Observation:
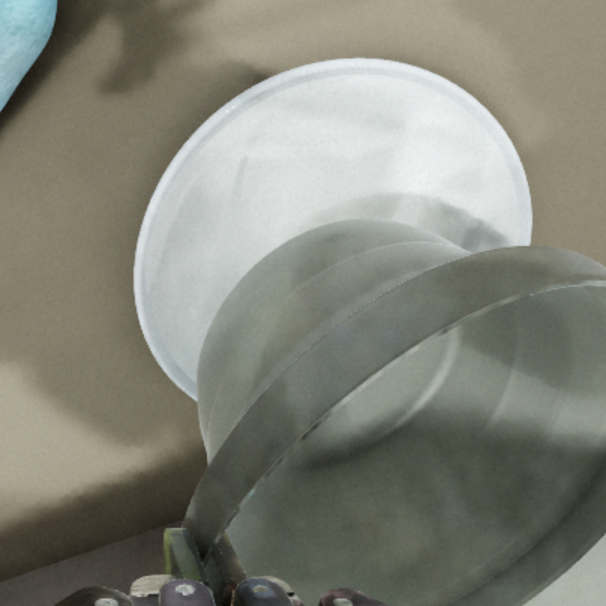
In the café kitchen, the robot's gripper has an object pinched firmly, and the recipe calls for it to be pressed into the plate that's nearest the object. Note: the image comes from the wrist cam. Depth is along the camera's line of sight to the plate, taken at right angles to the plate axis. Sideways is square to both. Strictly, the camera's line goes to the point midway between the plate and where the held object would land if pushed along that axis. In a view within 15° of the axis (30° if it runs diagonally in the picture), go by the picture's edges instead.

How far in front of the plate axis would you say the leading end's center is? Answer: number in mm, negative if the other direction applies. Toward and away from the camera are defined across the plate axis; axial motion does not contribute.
-23.8
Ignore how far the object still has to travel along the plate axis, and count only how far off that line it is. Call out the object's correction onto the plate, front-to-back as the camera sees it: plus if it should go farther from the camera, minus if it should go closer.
-23.8 mm
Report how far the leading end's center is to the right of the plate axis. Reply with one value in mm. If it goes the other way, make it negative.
-28.2
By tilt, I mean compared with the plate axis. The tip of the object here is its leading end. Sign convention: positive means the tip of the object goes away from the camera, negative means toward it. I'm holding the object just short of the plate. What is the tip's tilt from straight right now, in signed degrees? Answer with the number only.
2.2
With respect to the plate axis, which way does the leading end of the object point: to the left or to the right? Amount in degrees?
7.4° left
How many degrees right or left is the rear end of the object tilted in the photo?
7.4° right.
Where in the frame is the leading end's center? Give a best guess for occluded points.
(338, 355)
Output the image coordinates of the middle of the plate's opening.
(357, 277)
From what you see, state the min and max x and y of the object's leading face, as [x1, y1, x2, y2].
[198, 219, 455, 461]
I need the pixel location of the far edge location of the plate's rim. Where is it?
(418, 389)
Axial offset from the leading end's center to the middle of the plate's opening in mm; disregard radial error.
13.0 mm
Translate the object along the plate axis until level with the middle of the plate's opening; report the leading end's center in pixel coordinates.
(328, 338)
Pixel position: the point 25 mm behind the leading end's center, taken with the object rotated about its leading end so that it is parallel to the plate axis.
(358, 392)
